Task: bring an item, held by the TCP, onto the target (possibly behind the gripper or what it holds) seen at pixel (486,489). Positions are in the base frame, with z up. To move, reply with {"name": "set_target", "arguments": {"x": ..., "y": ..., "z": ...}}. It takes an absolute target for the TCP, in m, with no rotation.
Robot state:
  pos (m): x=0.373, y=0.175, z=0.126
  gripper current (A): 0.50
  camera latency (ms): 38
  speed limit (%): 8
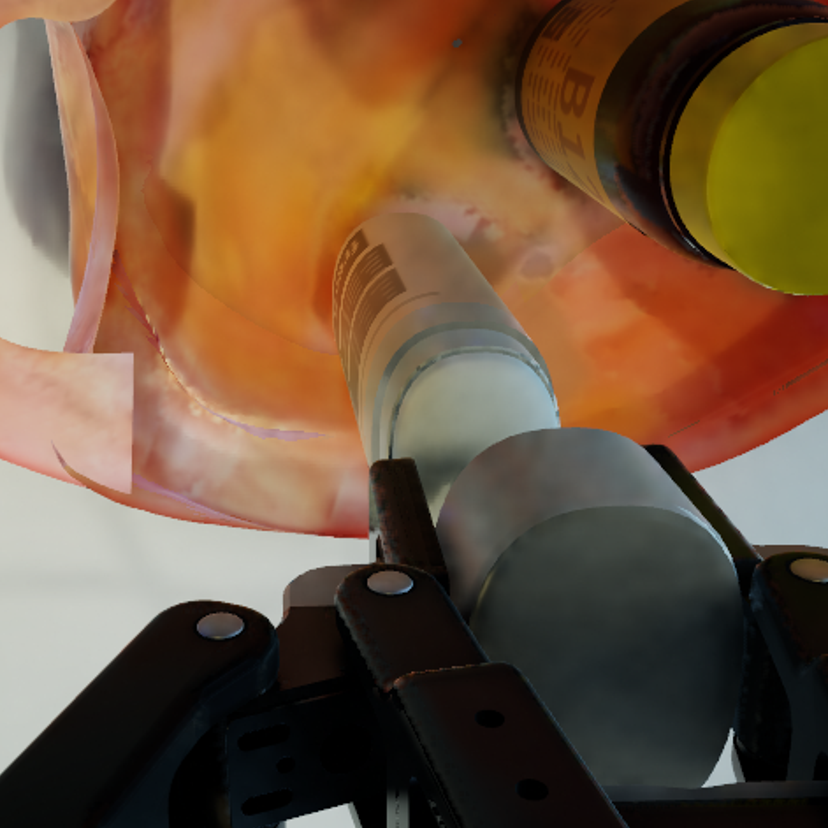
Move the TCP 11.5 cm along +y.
{"name": "set_target", "arguments": {"x": 0.373, "y": 0.290, "z": 0.126}}
